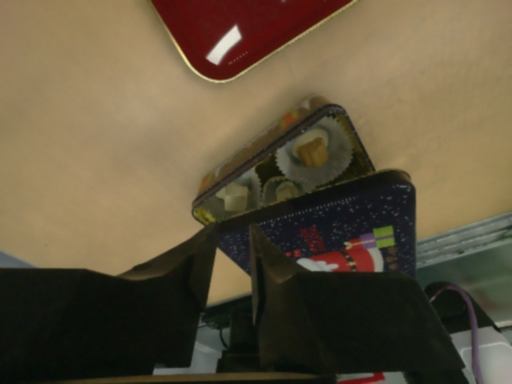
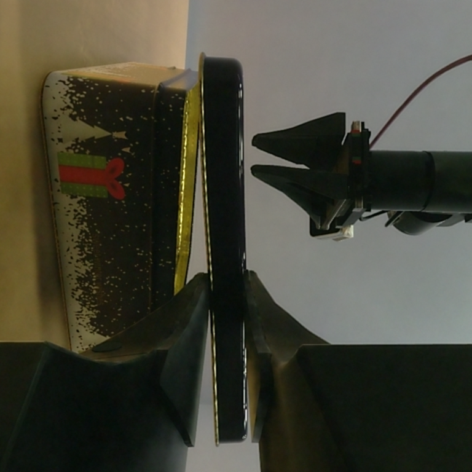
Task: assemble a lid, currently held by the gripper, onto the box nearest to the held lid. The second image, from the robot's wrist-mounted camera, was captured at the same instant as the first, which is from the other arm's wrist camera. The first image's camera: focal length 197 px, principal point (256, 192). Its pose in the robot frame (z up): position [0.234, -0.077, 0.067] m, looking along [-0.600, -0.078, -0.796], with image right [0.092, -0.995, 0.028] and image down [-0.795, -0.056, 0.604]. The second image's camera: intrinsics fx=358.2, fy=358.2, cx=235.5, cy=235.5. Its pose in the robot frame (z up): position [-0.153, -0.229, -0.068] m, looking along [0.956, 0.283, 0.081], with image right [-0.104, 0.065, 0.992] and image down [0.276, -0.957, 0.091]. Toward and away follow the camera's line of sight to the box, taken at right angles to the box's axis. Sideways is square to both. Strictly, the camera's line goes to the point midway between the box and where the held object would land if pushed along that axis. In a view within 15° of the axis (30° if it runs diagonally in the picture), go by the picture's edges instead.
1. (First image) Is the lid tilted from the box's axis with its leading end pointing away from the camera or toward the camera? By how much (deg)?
3 deg toward
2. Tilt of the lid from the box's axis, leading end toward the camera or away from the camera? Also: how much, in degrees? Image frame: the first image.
3 deg toward
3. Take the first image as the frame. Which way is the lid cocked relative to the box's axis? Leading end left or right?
Right
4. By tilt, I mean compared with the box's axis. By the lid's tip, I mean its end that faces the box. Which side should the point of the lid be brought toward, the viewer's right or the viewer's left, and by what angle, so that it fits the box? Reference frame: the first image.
The viewer's left, 7°
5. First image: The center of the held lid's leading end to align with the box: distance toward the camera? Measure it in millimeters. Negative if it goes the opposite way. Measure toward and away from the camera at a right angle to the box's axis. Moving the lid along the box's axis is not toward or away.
34
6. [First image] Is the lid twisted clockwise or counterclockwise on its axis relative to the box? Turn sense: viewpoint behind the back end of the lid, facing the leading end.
Clockwise
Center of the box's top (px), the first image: (300, 220)
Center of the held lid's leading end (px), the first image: (318, 251)
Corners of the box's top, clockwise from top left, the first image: (184, 212), (343, 99), (403, 226), (278, 279)
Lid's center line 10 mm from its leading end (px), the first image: (319, 259)
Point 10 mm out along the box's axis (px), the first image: (302, 227)
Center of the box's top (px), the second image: (189, 209)
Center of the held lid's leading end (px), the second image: (214, 230)
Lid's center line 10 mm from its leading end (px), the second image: (230, 230)
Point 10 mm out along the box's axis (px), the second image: (203, 210)
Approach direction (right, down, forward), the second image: [-0.99, -0.09, -0.08]
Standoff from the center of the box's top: 19 mm
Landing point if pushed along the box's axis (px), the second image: (184, 227)
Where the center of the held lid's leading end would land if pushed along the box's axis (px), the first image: (313, 237)
